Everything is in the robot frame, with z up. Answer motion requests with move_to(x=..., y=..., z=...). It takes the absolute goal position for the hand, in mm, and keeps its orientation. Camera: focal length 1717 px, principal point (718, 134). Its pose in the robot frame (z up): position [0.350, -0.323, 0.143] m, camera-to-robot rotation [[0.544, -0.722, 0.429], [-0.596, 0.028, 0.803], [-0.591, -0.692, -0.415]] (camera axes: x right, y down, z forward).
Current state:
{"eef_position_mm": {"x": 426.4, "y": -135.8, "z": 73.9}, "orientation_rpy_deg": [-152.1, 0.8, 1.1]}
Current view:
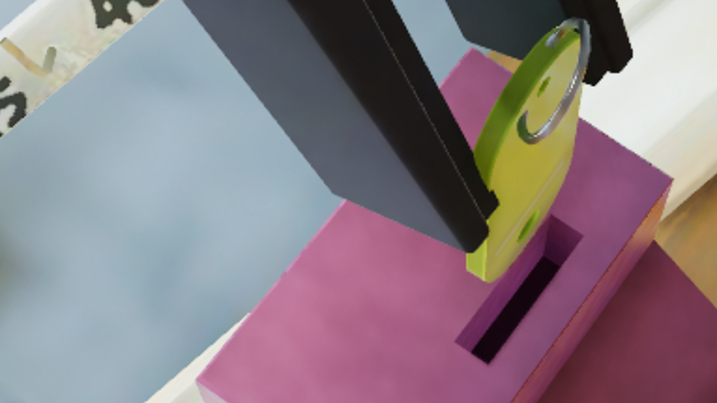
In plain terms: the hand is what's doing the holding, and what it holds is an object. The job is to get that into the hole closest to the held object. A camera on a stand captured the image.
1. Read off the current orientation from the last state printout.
[-152.1, 0.8, 1.1]

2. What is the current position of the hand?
{"x": 426.4, "y": -135.8, "z": 73.9}

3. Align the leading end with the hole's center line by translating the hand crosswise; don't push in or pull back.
move_to(x=425.9, y=-136.9, z=72.3)

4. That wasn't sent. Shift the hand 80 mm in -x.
move_to(x=346.4, y=-135.8, z=73.9)
